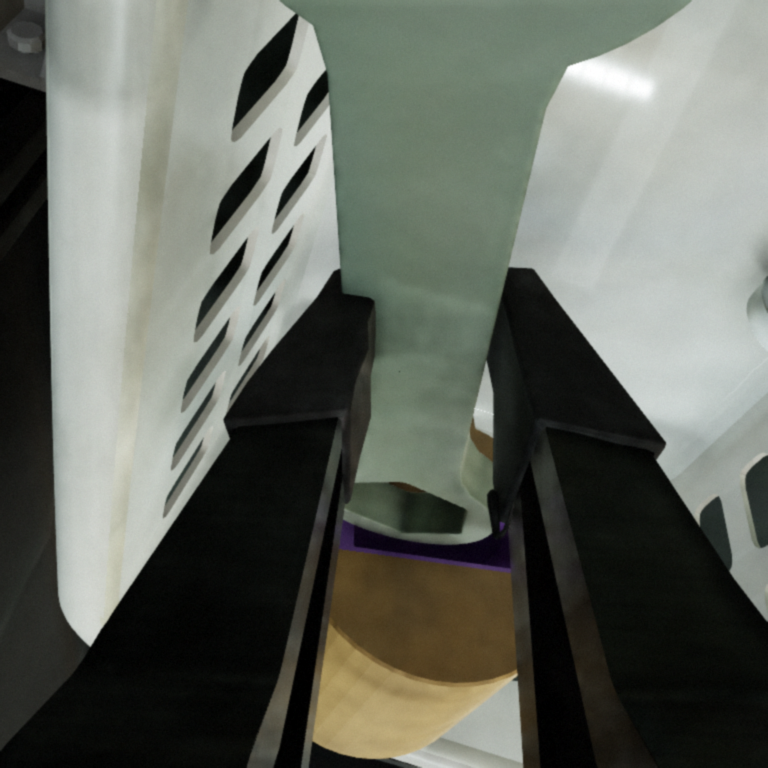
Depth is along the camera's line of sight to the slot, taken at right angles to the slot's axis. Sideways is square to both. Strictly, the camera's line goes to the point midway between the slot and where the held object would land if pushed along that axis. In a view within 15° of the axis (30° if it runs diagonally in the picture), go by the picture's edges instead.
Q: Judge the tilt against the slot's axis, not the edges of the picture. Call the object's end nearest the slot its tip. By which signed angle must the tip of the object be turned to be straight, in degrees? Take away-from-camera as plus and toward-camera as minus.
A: -16°
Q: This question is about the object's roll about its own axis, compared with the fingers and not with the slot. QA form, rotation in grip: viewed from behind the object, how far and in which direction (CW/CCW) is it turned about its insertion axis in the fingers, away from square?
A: 10° CW
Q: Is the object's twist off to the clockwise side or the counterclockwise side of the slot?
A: clockwise
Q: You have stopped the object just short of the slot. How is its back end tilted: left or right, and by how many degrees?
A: Left, 8°
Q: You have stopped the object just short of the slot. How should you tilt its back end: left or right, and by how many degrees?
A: Right, 8°
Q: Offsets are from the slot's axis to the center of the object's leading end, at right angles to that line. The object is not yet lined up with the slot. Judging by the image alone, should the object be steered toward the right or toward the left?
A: Toward the right
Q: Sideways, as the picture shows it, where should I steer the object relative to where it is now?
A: Further right
